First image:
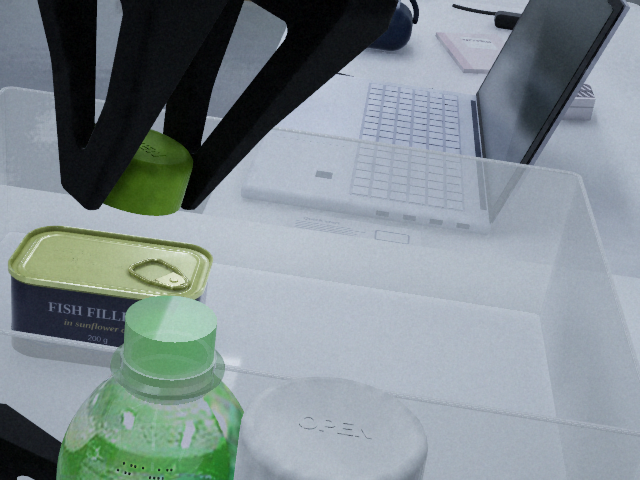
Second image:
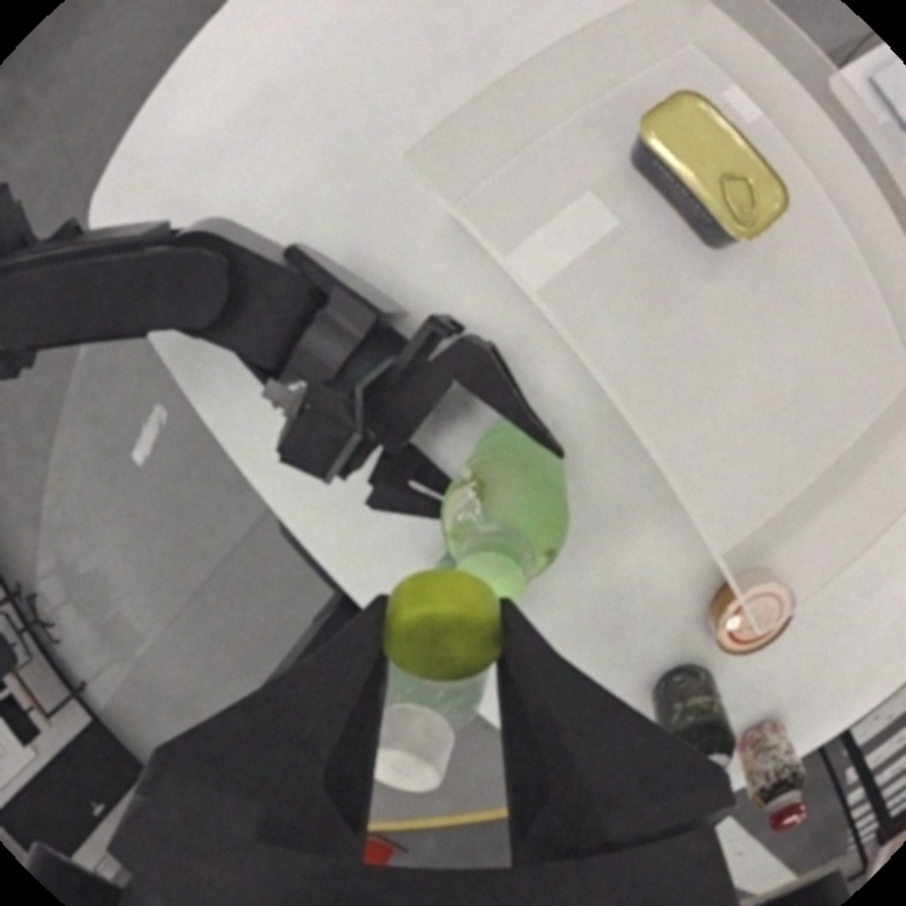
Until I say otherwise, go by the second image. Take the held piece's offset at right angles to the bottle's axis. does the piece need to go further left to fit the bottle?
no
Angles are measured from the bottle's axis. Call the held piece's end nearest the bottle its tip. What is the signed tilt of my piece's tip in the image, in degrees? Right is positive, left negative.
-12°
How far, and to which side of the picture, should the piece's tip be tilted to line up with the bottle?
12° to the right
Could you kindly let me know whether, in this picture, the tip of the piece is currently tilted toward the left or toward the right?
The tip is tilted toward the left.
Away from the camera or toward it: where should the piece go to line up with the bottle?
Away from it
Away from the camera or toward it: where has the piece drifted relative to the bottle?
Toward it
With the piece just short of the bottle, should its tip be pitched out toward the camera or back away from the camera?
Back away from the camera
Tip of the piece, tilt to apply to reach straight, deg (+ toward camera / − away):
-4°
